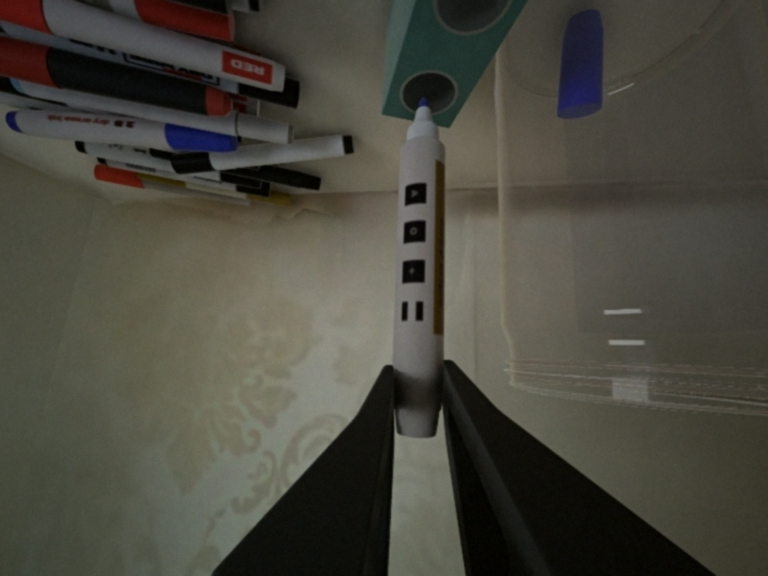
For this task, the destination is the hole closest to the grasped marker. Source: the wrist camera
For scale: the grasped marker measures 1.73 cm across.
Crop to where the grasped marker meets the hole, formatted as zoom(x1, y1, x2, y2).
zoom(260, 0, 540, 280)
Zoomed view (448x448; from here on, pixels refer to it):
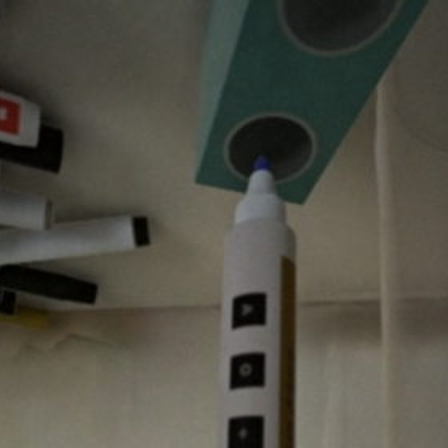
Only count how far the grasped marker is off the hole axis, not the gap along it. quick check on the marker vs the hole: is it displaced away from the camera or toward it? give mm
toward the camera, 4.7 mm
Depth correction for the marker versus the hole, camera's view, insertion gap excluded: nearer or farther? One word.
farther
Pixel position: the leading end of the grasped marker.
(262,157)
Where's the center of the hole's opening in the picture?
(269,151)
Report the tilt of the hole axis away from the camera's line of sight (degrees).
48 deg
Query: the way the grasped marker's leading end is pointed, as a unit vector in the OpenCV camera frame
[0.04, -0.98, 0.21]
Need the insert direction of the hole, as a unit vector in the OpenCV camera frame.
[0.05, -0.98, 0.21]
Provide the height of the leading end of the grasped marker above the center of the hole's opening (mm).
6.0 mm
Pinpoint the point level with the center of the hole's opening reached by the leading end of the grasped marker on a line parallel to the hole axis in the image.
(262,137)
